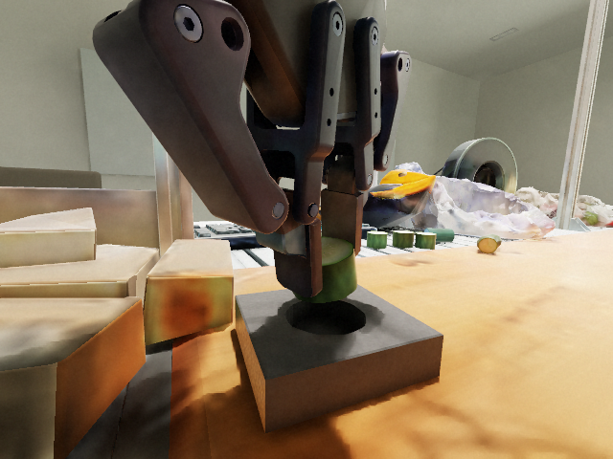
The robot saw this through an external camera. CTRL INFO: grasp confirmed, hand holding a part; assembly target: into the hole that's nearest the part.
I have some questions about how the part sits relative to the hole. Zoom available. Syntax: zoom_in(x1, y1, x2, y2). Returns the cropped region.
zoom_in(260, 250, 400, 390)
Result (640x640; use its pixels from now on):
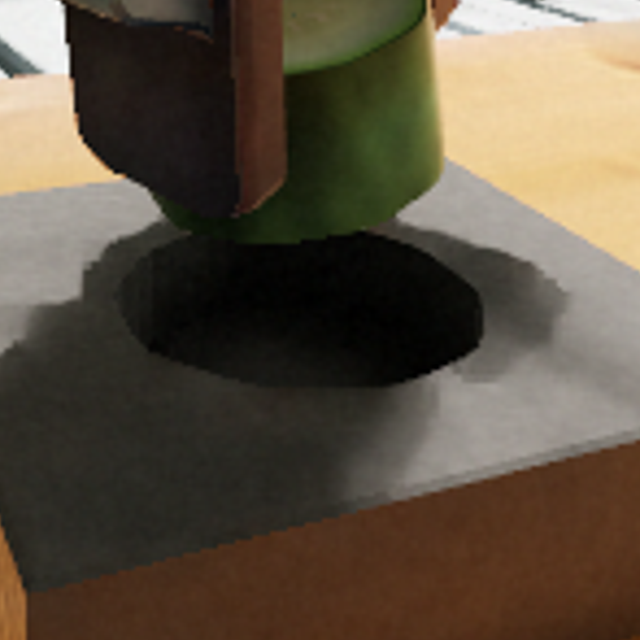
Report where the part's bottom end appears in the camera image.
(295, 151)
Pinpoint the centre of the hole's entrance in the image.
(300, 293)
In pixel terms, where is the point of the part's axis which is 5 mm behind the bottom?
(289, 115)
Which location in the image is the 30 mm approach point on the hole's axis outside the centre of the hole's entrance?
(309, 28)
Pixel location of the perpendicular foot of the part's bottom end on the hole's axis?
(303, 191)
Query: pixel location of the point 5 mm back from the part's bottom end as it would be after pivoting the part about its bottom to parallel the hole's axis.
(296, 111)
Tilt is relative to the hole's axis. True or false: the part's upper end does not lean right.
true
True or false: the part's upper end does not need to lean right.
false
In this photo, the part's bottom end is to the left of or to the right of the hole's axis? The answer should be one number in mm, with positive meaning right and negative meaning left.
-1.1
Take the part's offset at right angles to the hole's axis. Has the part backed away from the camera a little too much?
Yes
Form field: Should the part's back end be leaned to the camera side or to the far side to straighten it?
The back end should be leaned 13° to the far side.
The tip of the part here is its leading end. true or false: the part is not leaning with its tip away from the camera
false
